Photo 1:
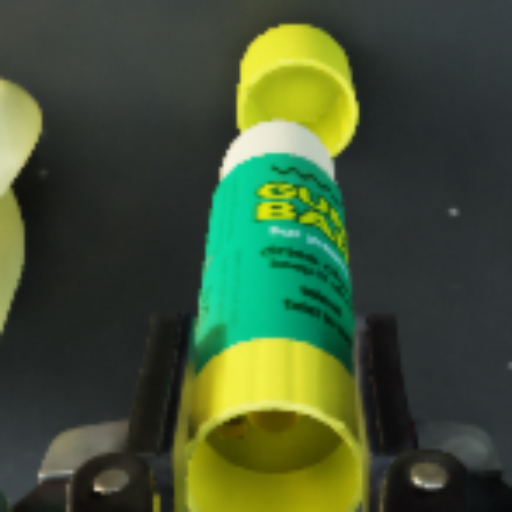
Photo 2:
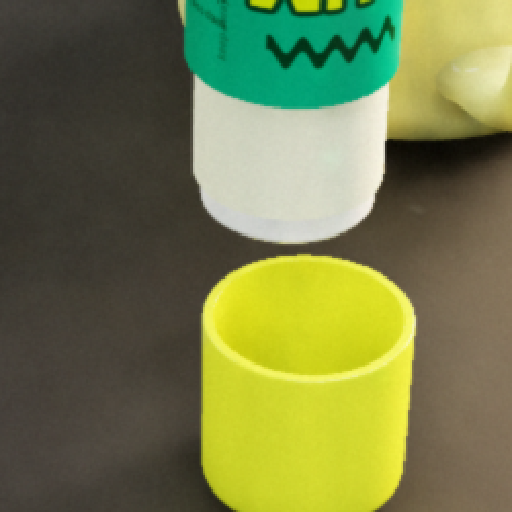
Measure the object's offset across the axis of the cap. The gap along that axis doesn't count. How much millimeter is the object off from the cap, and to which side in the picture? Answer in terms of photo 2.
3.8 mm to the left
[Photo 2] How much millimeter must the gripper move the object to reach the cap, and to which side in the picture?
3.8 mm to the right
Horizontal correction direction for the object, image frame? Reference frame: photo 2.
right
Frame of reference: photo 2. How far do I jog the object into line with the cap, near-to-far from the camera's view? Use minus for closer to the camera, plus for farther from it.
-7.6 mm
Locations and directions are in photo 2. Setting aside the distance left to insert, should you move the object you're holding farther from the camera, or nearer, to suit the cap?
Nearer
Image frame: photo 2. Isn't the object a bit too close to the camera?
No
